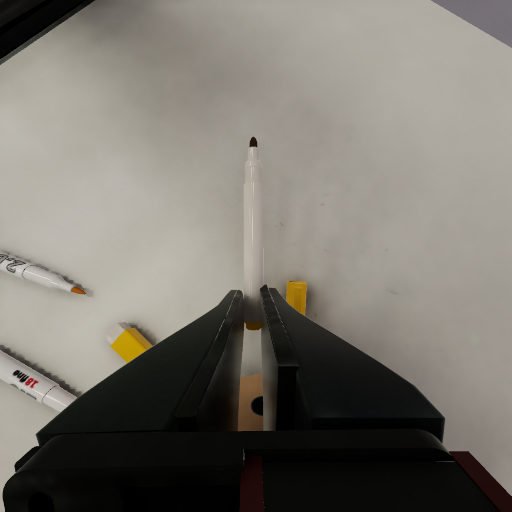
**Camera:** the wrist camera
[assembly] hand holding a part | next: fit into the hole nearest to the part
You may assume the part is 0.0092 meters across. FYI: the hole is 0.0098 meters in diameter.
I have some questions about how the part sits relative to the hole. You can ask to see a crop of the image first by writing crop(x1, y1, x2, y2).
crop(140, 220, 390, 470)
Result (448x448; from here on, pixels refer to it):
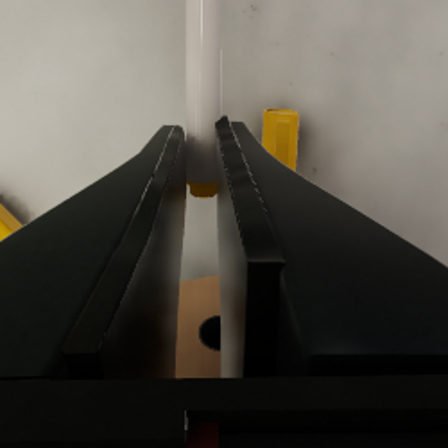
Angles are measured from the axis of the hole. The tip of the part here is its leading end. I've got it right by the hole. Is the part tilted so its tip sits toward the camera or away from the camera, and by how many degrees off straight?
Tip toward the camera, 11°
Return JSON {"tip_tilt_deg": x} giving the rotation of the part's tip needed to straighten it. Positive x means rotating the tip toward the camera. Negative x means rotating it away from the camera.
{"tip_tilt_deg": -11}
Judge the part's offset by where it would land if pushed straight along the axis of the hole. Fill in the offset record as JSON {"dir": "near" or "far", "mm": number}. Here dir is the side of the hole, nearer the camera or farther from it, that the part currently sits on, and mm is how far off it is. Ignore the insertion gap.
{"dir": "far", "mm": 8.2}
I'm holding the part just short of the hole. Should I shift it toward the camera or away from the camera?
I should shift it toward the camera.
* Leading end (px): (203, 194)
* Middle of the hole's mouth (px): (219, 332)
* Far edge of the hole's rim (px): (219, 317)
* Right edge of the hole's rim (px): (238, 332)
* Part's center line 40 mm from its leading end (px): (203, 39)
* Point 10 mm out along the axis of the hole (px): (219, 299)
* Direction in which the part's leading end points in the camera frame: [0.00, 1.00, 0.03]
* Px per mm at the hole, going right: 3.9
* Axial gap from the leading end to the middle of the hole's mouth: 34.6 mm
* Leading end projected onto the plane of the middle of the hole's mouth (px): (206, 307)
